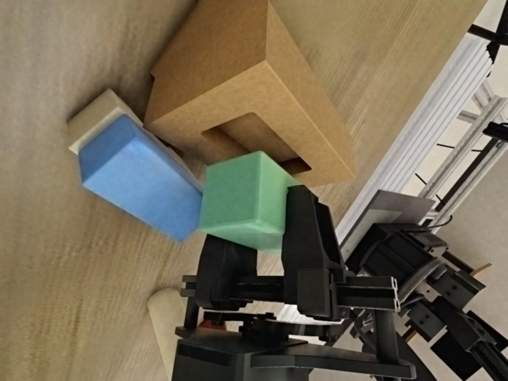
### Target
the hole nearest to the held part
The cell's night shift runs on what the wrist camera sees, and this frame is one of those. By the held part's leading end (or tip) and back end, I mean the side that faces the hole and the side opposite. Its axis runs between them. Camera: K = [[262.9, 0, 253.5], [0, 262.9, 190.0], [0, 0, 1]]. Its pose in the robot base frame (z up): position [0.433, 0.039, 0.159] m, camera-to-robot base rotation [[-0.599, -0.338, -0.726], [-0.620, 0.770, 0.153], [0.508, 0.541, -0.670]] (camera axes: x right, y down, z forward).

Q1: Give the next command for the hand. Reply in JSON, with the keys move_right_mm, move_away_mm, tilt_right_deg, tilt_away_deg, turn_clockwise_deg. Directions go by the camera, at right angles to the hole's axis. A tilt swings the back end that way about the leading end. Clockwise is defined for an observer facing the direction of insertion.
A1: {"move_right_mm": -3.6, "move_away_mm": -2.6, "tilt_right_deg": 0, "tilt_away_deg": 0, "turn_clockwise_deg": -1}

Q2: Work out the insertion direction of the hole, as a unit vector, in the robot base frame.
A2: [0.00, -0.68, -0.73]

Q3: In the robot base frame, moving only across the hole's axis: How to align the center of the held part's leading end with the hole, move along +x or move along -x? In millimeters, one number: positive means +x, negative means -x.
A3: 4.2

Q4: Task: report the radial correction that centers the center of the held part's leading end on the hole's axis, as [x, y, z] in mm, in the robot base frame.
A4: [4.2, 1.1, -1.0]

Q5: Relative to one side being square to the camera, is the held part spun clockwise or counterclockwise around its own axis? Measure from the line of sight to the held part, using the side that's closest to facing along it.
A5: counterclockwise

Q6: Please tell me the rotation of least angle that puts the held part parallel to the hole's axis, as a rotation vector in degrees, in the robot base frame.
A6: [0, 0, 0]
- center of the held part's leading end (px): (267, 182)
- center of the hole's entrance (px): (261, 153)
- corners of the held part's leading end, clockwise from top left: (205, 165), (260, 147), (318, 197), (272, 205)
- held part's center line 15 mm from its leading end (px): (266, 211)
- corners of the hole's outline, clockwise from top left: (199, 133), (252, 109), (313, 169), (268, 180)
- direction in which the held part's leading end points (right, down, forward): [0.05, -0.92, 0.39]
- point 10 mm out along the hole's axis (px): (261, 170)
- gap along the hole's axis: 15.4 mm
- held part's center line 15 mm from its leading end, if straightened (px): (267, 211)
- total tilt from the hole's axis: 0 degrees
